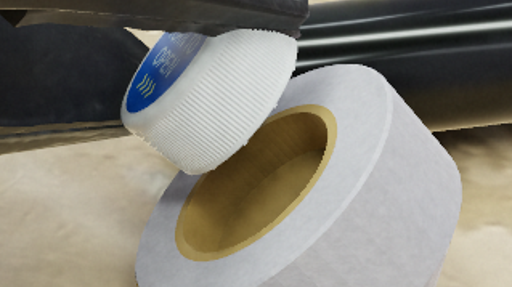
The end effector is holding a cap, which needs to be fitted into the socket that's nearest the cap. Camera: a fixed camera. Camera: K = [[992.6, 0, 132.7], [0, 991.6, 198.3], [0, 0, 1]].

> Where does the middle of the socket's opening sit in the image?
[252, 180]

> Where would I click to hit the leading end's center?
[238, 104]

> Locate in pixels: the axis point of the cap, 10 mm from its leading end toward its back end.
[194, 71]

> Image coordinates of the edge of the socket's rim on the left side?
[185, 242]

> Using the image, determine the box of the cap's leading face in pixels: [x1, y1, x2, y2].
[182, 34, 298, 175]

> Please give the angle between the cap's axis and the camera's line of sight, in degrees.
70

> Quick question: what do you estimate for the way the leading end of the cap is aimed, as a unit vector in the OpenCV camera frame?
[0.78, 0.54, 0.32]

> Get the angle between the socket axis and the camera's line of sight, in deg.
64

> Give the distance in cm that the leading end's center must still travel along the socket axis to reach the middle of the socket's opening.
0.82 cm

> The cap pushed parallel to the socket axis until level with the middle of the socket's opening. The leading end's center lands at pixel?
[267, 135]

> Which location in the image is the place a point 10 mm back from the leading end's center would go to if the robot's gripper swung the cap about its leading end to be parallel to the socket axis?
[201, 65]

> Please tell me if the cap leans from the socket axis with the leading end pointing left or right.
Right

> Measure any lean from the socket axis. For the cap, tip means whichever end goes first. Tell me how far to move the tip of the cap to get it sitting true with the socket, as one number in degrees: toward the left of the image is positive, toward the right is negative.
8°

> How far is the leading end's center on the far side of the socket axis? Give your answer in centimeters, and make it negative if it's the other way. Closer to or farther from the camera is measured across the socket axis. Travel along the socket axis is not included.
+0.92

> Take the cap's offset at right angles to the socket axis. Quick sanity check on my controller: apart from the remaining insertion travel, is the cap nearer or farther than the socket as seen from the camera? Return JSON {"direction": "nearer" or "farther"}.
{"direction": "farther"}

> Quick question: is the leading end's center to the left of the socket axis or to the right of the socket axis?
Right
